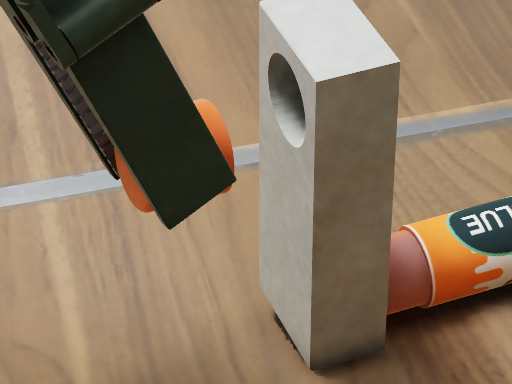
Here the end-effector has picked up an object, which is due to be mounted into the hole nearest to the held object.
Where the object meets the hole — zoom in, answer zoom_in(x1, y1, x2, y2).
zoom_in(110, 30, 380, 300)
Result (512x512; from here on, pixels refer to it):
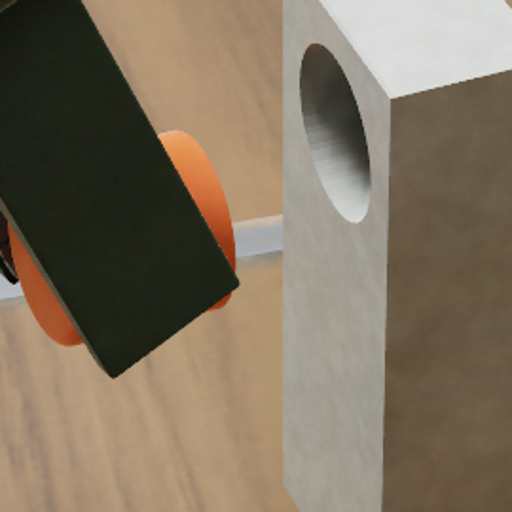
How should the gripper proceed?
Tilt the object's tail end 5° further from the camera, pivoting on its leading end. Shift the object 0.8 cm toward the top of the picture and 0.6 cm further from the camera. Then guide it straight in.
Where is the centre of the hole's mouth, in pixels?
(334, 133)
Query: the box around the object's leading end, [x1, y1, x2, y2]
[158, 130, 236, 308]
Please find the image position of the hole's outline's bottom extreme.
(356, 222)
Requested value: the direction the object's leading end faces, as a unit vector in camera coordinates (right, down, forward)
[0.90, -0.24, 0.38]
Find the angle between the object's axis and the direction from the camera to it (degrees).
69
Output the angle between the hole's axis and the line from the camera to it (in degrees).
72
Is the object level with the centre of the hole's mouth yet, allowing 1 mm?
No
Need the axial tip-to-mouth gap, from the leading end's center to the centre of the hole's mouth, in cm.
2.6
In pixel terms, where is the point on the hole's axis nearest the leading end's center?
(174, 172)
